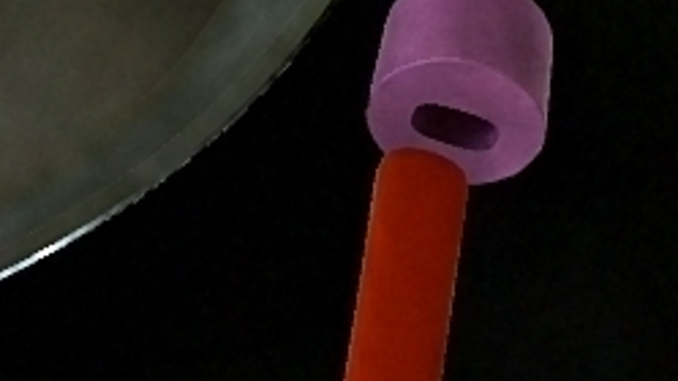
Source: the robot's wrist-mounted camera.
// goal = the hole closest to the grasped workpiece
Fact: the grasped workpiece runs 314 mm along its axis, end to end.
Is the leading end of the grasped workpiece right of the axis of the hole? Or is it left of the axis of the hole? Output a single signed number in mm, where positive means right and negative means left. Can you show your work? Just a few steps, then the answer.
Leading end at (425, 156), hole at (455, 128)
Gap along the axis ≈ 14.3 mm
Pushed straight in, it lands at (436, 99)
Its miss has a component of 23.5 px left
Scale that way ≈ 5.22 px/mm
Offset = 23.5 / 5.22 = 4.5 mm
Answer: -4.5
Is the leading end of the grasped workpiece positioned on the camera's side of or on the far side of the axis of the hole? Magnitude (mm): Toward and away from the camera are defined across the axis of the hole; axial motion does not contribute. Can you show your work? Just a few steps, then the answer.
Leading end at (425, 156), hole at (455, 128)
Gap along the axis ≈ 14.3 mm
Pushed straight in, it lands at (436, 99)
Its miss has a component of 24.9 px towards the camera
Scale that way ≈ 3.62 px/mm
Offset = 24.9 / 3.62 = 6.9 mm
Answer: 6.9 mm to the camera's side
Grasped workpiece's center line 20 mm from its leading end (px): (412, 248)
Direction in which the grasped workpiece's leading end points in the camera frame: [0.10, -0.85, 0.52]
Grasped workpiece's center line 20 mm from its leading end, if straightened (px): (410, 247)
